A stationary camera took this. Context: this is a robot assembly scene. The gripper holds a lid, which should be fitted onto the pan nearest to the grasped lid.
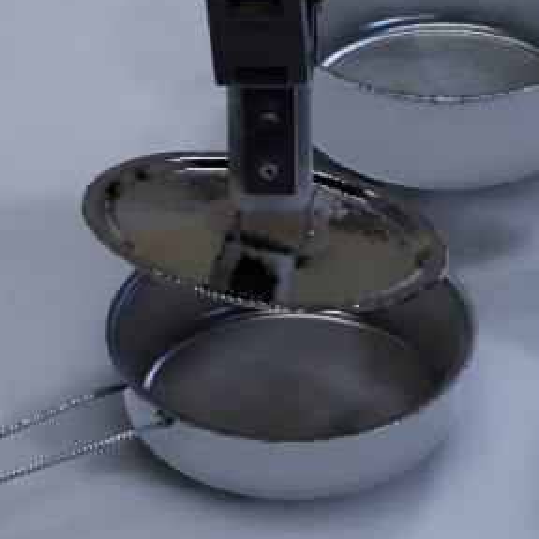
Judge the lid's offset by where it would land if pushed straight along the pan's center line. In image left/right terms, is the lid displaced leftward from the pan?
Yes

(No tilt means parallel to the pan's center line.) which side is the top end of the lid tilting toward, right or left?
right

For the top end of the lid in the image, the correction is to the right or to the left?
left

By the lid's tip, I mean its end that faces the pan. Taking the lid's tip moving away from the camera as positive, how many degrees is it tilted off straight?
-12°

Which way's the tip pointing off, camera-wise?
Toward the camera.

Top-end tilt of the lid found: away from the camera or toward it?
The top end is tilted 12° away from the camera.

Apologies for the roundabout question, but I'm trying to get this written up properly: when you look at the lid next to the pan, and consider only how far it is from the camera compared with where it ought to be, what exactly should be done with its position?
Move it closer to the camera

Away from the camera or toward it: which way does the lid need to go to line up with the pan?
toward

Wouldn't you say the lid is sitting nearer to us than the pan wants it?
No
